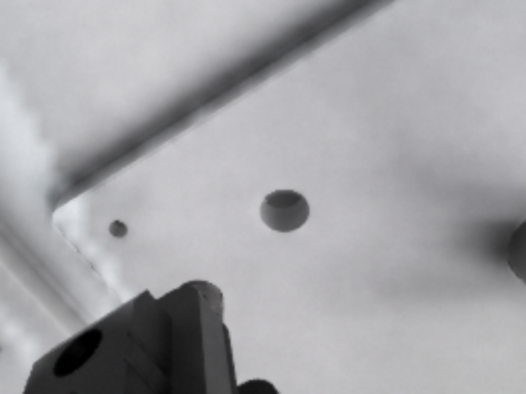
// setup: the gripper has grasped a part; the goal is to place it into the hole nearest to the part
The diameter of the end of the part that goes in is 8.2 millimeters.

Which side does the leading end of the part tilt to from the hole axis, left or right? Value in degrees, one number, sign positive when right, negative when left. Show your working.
Leading end at (198, 300)
10 mm back along its center line: (194, 342)
If it were straight, that would be at (193, 343)
The difference has a component of 1.6 px right
At about 6.81 px/mm, that's 1.6 / 6.81 = 0.2 mm
Its back end leans asin(0.2 / 10) = 1° that way, so its leading end points left
Answer: -1
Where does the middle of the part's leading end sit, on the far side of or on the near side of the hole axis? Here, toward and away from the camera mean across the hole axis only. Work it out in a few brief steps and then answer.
Leading end at (198, 300), hole at (284, 211)
Gap along the axis ≈ 20.2 mm
Pushed straight in, it lands at (206, 233)
Its miss has a component of 24.2 px to the far side
Scale that way ≈ 4.54 px/mm
Offset = 24.2 / 4.54 = 5.3 mm
Answer: far side
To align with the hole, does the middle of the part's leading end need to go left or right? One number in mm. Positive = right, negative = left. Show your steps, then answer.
Leading end at (198, 300), hole at (284, 211)
Gap along the axis ≈ 20.2 mm
Pushed straight in, it lands at (206, 233)
Its miss has a component of 77.2 px left
Scale that way ≈ 5.33 px/mm
Offset = 77.2 / 5.33 = 14.5 mm
Answer: 14.5
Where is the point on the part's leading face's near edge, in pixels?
(197, 279)
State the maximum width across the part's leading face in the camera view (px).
51
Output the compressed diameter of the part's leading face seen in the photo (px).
41
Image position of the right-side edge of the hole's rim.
(308, 211)
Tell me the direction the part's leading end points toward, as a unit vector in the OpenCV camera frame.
[0.08, -0.42, 0.90]
